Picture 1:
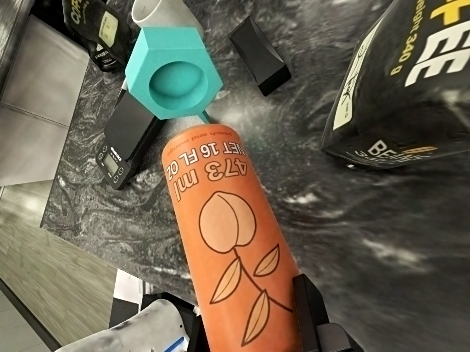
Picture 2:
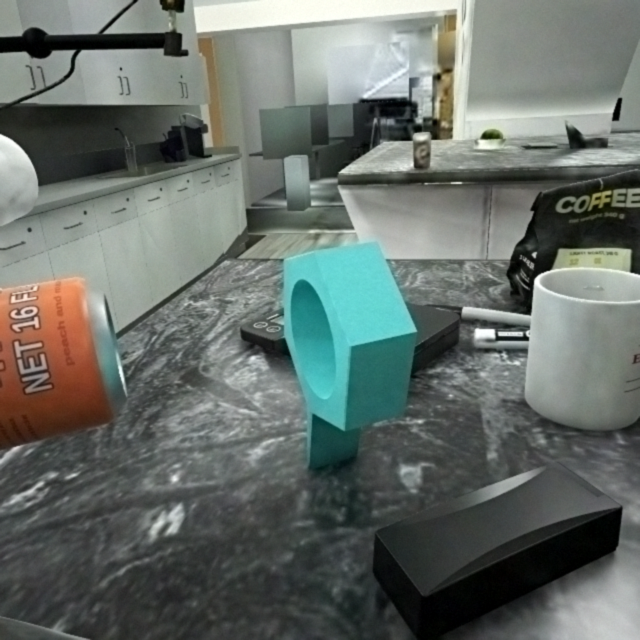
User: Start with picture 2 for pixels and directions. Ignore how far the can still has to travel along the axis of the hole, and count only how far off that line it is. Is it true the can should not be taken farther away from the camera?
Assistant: No
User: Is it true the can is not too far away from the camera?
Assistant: Yes
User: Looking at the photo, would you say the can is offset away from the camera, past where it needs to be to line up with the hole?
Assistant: No
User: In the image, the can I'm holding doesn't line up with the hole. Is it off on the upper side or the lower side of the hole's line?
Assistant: upper
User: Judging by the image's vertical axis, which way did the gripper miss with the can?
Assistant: Up
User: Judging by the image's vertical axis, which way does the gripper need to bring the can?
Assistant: Down
